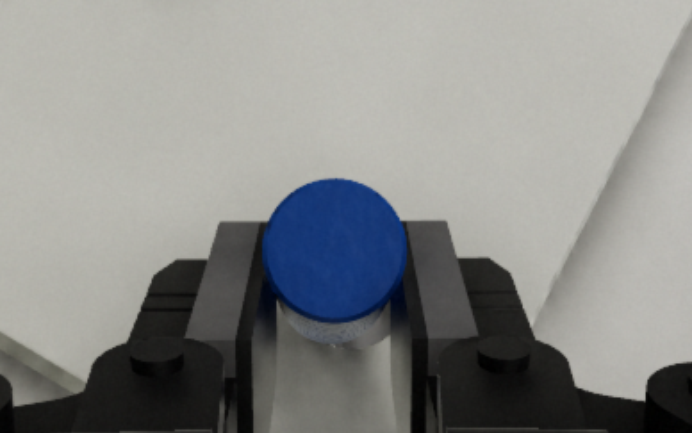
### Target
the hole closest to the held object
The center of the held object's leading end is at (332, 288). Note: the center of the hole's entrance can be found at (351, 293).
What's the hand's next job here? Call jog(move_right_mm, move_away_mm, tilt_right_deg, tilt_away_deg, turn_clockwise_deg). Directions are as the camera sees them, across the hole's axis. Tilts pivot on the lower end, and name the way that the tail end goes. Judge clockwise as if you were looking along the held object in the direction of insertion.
jog(2.8, 1.5, -1, 16, 0)
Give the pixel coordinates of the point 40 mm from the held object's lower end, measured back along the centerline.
(334, 258)
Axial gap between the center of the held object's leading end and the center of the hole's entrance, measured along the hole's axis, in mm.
6.0 mm
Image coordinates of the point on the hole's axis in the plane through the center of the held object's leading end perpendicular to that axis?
(351, 279)
